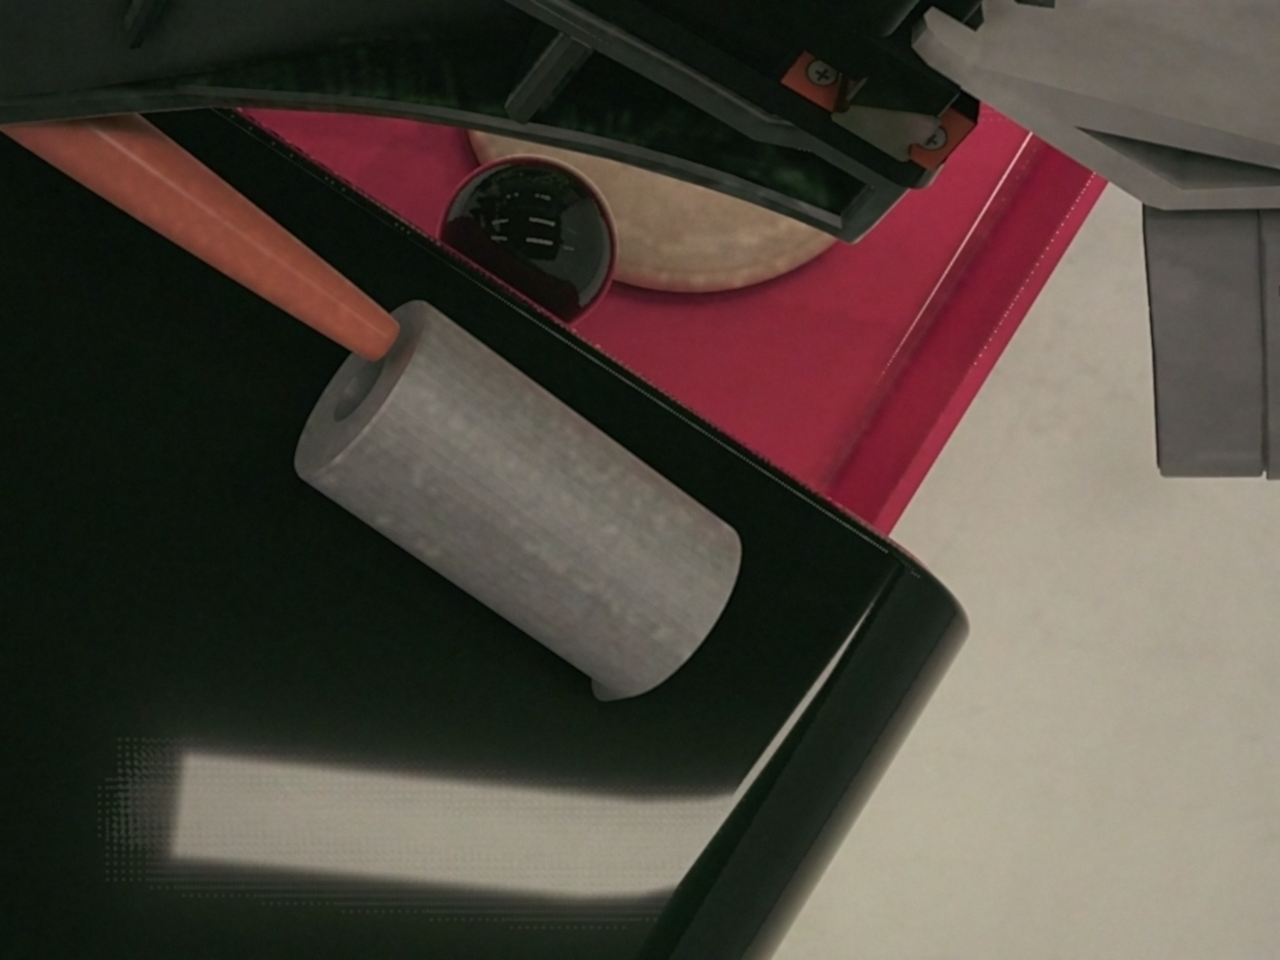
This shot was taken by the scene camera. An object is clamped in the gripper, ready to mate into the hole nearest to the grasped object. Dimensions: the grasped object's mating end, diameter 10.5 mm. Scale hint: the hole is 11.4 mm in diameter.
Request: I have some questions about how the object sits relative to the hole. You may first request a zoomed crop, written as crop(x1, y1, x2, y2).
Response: crop(40, 70, 480, 510)
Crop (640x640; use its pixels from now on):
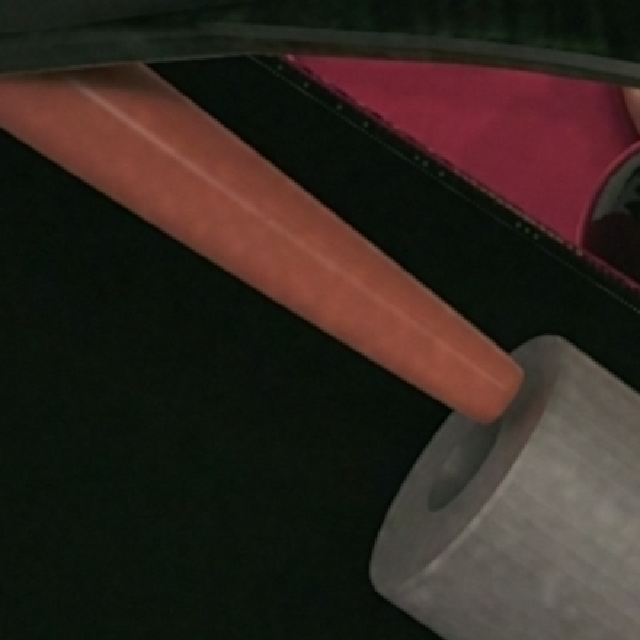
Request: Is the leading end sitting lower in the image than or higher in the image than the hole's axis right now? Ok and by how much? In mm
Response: 6.9 mm higher
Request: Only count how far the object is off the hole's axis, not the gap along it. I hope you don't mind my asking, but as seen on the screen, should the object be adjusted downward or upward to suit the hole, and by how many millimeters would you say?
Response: Downward, 6.9 mm
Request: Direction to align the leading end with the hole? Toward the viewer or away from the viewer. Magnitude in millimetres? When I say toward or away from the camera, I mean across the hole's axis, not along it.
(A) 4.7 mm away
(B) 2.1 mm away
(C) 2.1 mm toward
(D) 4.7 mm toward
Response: A
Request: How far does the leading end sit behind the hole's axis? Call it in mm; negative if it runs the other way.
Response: -4.7
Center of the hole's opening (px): x=465, y=461
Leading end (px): x=511, y=402
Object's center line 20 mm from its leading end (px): x=334, y=277
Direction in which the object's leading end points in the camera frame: [0.76, 0.54, 0.36]
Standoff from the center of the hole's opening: 1.0 mm
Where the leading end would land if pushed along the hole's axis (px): x=519, y=408
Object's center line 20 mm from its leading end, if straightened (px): x=336, y=276
